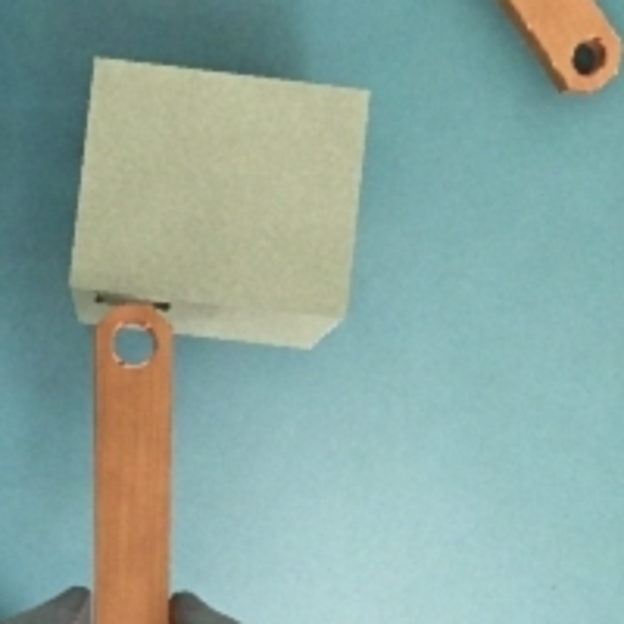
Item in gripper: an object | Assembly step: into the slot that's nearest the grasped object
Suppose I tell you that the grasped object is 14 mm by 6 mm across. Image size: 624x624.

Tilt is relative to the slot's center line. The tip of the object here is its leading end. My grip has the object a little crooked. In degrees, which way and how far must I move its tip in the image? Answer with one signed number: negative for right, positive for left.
-6°
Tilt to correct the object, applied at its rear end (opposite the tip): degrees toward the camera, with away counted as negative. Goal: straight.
8°
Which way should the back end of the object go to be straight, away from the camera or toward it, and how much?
Toward the camera, 8 degrees.
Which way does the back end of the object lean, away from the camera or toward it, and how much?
Away from the camera, 8 degrees.
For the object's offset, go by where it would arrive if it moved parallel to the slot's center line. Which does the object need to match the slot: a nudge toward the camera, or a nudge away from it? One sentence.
It needs a nudge away from the camera.
